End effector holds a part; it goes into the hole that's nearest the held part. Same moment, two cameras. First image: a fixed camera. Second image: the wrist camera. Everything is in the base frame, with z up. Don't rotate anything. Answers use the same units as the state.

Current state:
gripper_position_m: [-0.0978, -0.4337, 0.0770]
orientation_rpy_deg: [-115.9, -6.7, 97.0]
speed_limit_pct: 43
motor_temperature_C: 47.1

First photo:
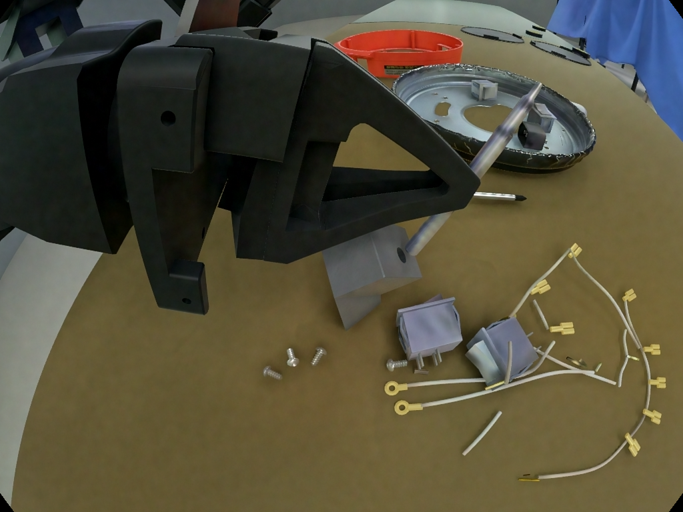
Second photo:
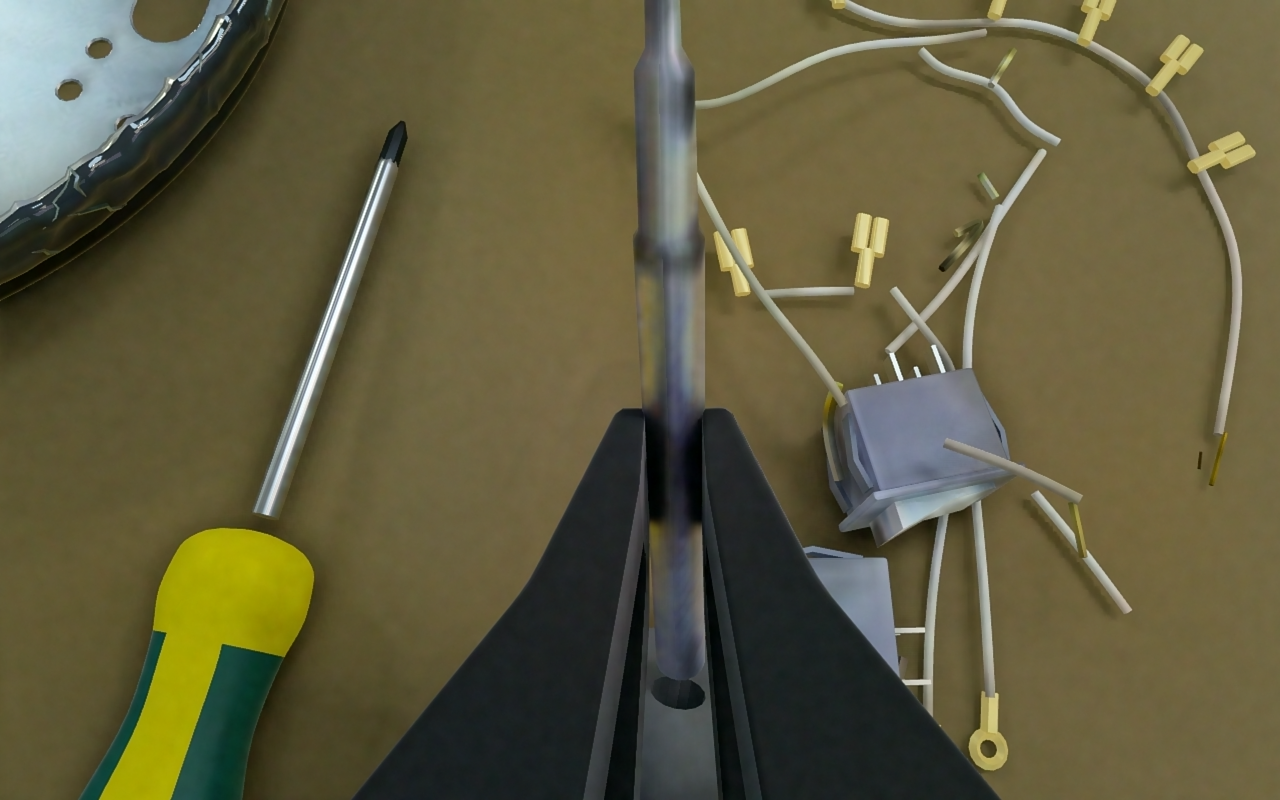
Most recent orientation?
[-115.9, -6.7, 97.0]

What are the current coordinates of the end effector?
[-0.0978, -0.4337, 0.0770]
